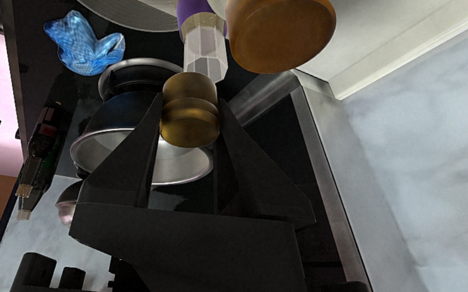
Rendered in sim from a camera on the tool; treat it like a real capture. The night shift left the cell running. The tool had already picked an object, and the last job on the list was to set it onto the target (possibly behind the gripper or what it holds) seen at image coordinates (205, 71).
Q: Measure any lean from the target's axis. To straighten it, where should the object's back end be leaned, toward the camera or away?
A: It should be leaned away from the camera.
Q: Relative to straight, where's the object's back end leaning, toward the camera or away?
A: It's leaning toward the camera.
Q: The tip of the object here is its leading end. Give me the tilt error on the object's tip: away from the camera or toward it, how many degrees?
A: Away from the camera, 3°
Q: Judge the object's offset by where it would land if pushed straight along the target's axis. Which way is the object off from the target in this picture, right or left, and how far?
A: Left, 10.5 mm
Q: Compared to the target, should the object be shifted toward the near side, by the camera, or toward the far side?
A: Toward the near side, 5.8 mm.
